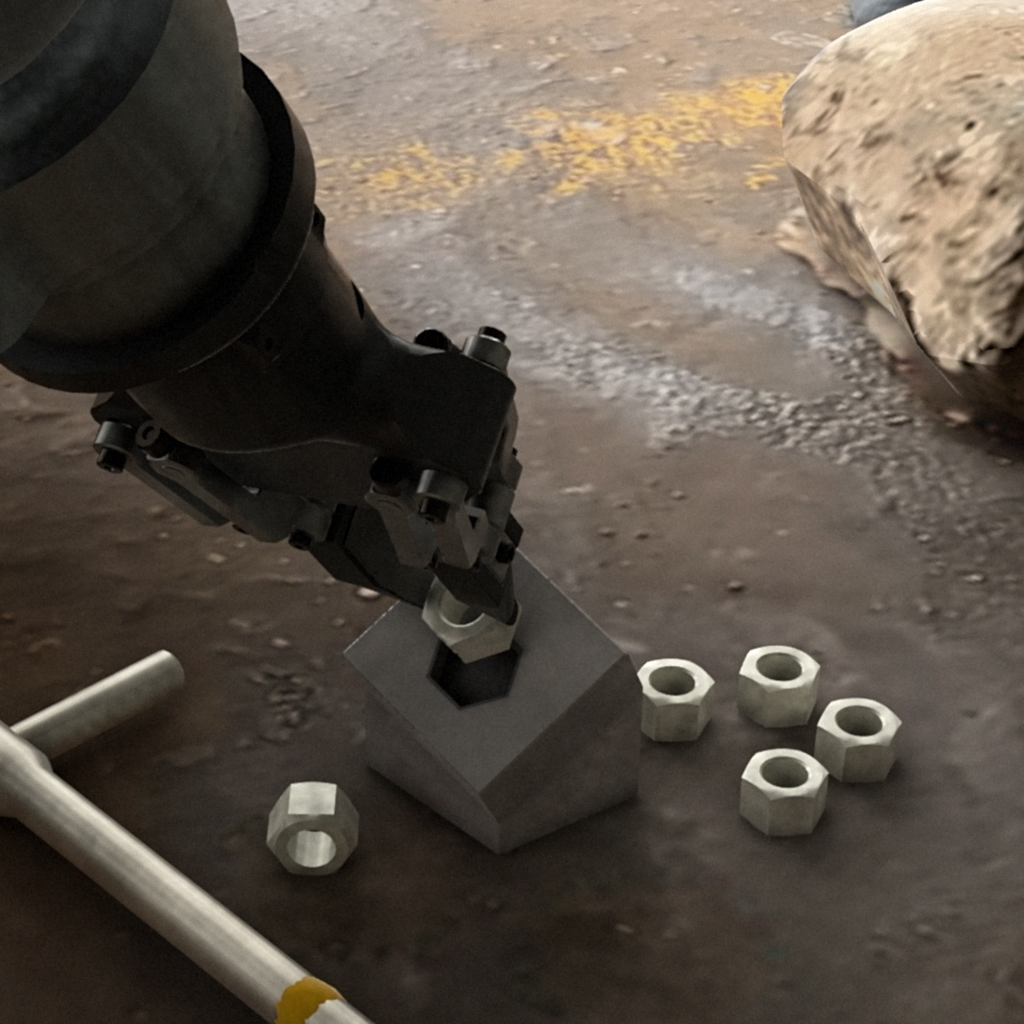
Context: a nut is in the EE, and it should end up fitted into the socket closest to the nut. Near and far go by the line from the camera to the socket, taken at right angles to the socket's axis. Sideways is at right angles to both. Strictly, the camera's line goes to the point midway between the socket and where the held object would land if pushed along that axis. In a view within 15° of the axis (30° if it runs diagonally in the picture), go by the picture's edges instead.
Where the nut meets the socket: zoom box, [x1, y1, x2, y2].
[360, 500, 610, 750]
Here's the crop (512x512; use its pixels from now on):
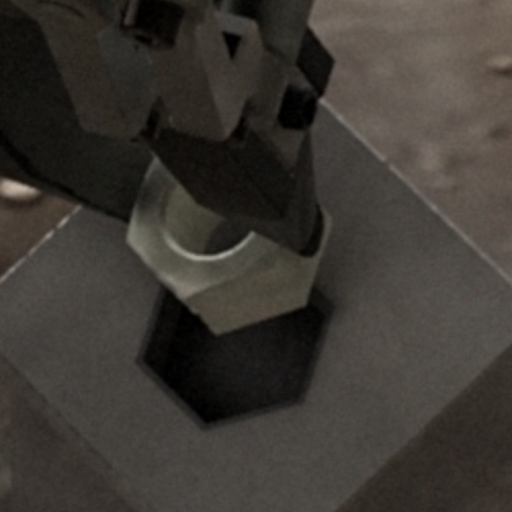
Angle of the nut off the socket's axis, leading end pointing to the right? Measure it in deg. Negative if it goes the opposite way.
+5
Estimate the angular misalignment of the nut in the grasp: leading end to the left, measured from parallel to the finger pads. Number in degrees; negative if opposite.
0
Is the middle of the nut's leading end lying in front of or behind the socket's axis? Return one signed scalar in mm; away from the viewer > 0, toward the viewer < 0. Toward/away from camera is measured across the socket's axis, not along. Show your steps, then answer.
Leading end at x=249, y=253, socket at x=235, y=334
Gap along the axis ≈ 5.5 mm
Pushed straight in, it lands at x=259, y=269
Its miss has a component of 43.4 px away from the viewer
Scale that way ≈ 7.59 px/mm
Offset = 43.4 / 7.59 = 5.7 mm
Answer: +5.7
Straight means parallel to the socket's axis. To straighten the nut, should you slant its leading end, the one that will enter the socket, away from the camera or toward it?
away
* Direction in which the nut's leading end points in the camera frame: [0.31, 0.42, 0.85]
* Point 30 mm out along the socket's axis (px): x=182, y=248
